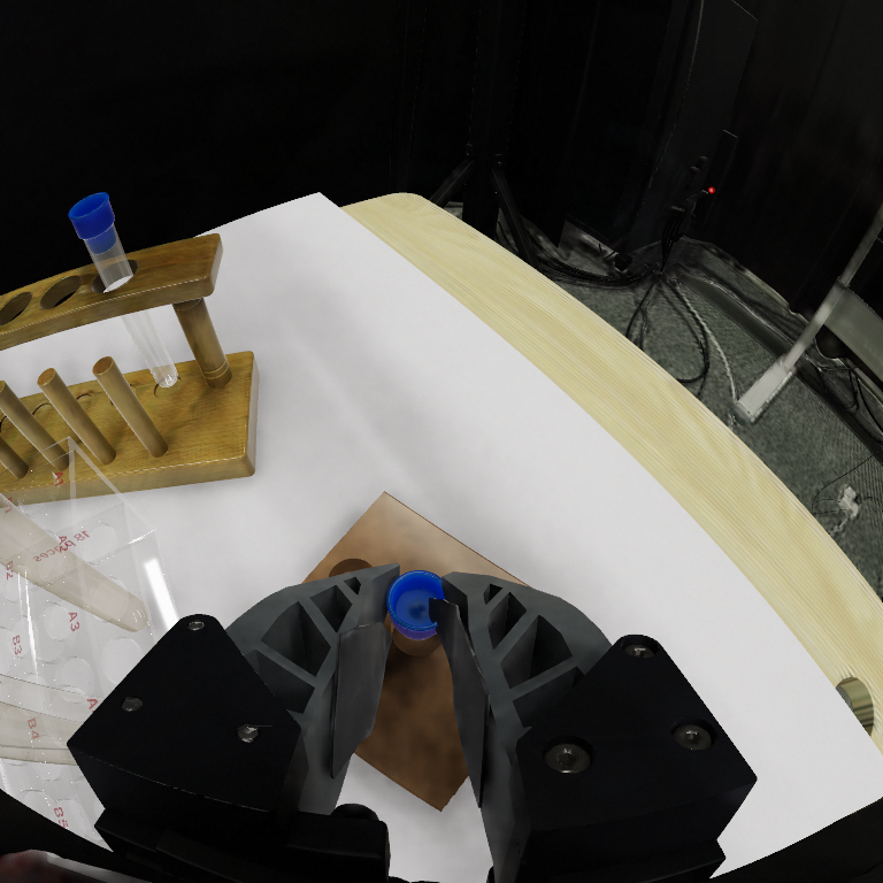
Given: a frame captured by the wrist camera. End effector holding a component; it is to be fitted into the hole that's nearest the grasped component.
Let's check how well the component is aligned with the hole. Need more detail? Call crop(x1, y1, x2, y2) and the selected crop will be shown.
crop(350, 560, 470, 680)
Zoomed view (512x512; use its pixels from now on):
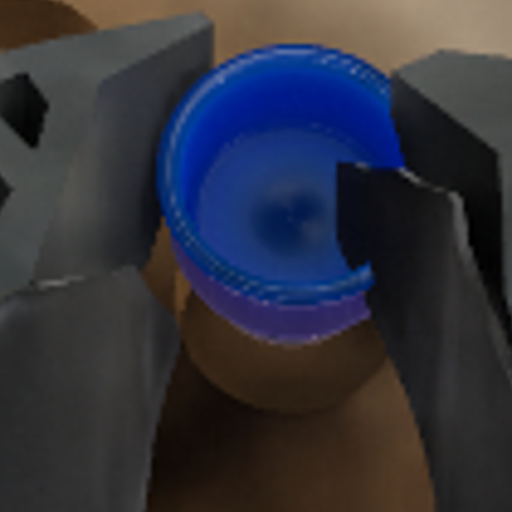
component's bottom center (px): (290, 268)
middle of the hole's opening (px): (289, 299)
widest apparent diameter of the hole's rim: 230 px
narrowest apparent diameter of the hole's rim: 219 px
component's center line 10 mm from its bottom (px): (293, 221)
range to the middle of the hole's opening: 14.9 cm

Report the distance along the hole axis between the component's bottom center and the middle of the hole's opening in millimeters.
Unclear from nearly end-on: roughly 12 to 28 mm. A look from the side would help.
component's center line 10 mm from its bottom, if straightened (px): (292, 234)

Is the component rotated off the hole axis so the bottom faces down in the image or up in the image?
down

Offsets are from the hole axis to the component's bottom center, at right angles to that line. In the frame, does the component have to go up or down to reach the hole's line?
It has to go up in the frame.

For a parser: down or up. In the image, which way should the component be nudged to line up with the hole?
up
